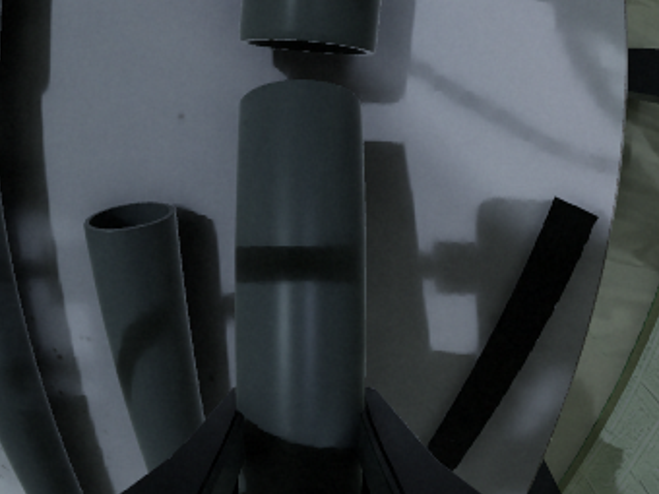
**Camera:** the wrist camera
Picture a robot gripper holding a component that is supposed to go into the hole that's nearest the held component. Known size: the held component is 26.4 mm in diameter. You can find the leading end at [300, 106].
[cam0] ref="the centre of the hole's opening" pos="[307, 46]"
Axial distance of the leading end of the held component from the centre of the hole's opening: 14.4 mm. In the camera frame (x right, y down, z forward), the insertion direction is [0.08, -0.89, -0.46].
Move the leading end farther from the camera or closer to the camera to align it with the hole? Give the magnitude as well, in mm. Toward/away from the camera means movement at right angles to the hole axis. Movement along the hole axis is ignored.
Unclear from this view: somewhere between 9.0 mm closer and 15.0 mm farther. I'd look again from closer, or from another side.
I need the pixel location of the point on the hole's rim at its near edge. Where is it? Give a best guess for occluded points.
[307, 40]
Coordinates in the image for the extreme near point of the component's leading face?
[299, 78]
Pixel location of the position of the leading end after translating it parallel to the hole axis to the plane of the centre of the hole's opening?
[306, 42]
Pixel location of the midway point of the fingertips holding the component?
[300, 410]
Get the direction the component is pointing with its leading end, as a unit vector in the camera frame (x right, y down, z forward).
[0.00, -1.00, 0.01]
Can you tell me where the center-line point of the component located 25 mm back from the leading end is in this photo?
[300, 219]
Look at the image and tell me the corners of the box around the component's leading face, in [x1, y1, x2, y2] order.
[238, 78, 361, 128]
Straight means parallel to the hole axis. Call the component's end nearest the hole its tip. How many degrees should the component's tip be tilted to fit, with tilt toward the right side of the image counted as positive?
5°
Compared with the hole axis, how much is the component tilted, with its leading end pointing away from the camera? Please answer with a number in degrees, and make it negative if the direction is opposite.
+28
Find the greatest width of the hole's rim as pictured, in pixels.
119
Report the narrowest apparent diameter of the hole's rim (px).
9
